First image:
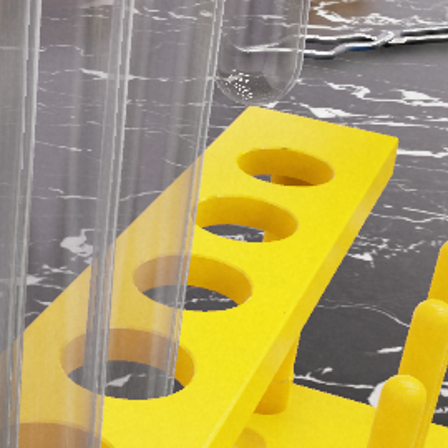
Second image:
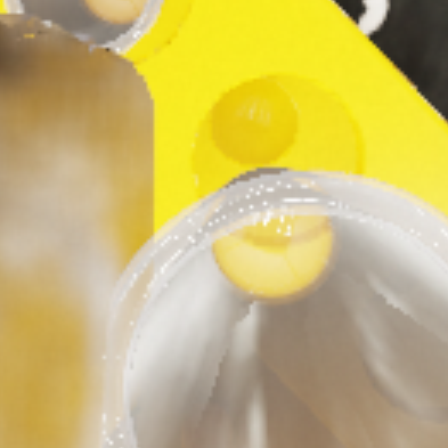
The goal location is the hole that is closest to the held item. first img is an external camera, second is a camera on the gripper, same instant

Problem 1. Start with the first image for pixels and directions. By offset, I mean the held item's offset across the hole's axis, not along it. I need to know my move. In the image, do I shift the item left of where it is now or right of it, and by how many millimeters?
Left of it, 5.9 mm

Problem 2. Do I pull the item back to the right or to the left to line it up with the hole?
left

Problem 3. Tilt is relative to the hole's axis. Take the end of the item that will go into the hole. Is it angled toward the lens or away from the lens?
Away from the lens

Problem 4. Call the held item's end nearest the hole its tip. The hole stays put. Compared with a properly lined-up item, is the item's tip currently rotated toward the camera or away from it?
The tip is rotated 5° away from the camera.

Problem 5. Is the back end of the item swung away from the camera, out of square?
No

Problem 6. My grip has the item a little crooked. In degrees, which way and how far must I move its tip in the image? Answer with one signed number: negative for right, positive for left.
3°

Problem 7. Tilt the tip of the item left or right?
Left
